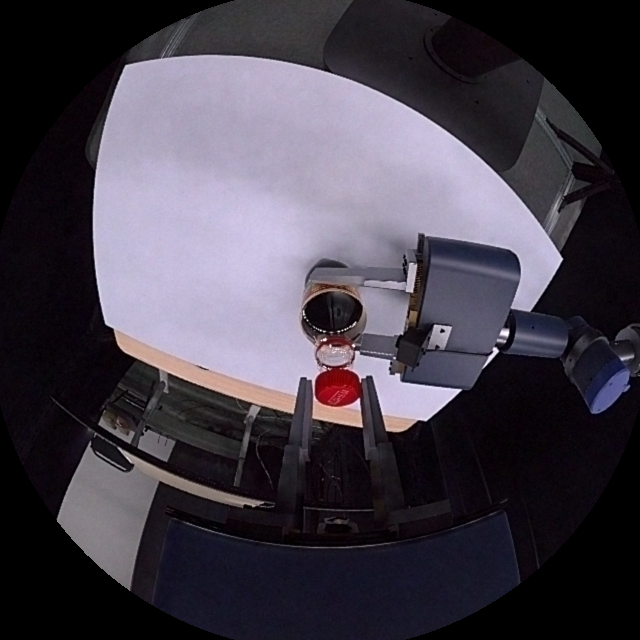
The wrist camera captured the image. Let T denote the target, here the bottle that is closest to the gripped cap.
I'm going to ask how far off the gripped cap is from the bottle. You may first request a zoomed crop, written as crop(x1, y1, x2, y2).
crop(290, 320, 390, 420)
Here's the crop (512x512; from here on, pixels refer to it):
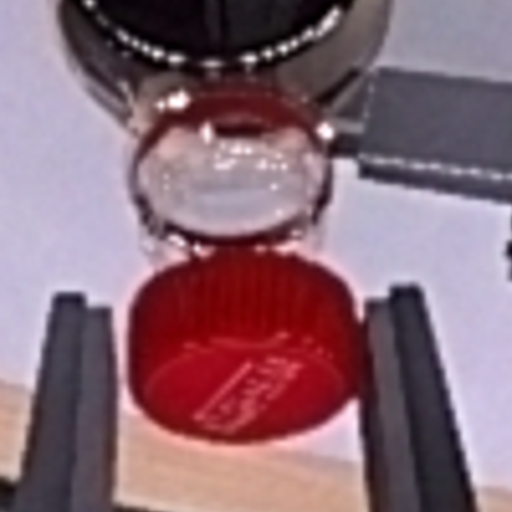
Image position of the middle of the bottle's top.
(235, 246)
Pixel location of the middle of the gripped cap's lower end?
(242, 314)
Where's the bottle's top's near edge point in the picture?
(231, 181)
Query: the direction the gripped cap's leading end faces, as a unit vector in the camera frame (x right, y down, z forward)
[0.02, -0.65, 0.76]
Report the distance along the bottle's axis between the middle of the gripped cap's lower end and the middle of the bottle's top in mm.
14.0 mm
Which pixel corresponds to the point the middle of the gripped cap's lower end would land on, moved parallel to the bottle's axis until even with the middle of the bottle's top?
(237, 236)
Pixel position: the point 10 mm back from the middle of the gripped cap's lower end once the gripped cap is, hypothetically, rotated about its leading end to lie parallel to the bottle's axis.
(245, 375)
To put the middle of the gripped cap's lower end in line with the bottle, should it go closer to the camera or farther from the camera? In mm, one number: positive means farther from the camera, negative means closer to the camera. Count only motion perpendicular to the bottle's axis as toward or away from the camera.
1.9
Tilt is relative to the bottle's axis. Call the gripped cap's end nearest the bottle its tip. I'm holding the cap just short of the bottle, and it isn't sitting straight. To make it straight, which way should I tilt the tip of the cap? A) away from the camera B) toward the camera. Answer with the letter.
A
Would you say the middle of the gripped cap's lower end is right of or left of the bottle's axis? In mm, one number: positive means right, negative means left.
0.3
